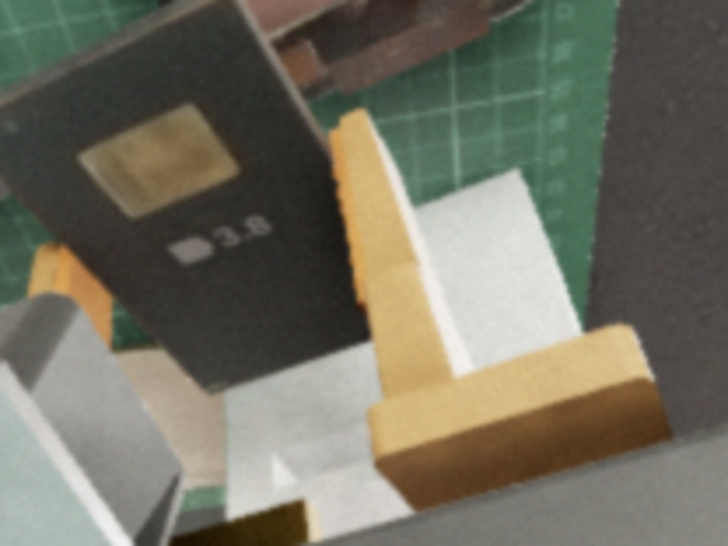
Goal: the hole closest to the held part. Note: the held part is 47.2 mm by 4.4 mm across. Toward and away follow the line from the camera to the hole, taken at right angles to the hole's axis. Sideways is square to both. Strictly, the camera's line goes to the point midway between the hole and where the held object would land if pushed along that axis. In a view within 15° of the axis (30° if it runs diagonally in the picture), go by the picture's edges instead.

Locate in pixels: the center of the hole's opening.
[382, 437]
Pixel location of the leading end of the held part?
[313, 353]
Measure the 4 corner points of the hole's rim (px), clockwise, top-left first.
[272, 453], [495, 382], [505, 419], [274, 489]
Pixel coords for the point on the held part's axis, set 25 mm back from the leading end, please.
[253, 276]
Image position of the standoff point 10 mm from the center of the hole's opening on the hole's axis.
[364, 413]
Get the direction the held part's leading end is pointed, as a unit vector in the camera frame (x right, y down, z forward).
[0.46, 0.60, 0.66]
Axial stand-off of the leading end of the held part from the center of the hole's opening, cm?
3.08 cm
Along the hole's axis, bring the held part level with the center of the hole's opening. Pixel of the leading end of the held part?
[373, 432]
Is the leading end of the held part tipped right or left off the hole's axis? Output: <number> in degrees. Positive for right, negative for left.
0
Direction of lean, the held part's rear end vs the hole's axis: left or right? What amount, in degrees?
0°
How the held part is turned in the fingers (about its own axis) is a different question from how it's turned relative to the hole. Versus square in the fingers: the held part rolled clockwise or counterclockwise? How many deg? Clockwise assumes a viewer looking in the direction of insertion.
1° clockwise
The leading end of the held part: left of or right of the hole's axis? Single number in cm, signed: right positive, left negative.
-0.08
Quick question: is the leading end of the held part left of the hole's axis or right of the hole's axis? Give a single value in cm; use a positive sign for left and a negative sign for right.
0.08
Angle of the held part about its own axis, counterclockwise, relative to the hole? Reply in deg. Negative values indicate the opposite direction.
-1
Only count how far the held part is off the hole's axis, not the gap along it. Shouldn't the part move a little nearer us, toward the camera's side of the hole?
Yes
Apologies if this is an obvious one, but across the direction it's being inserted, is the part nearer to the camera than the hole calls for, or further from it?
further
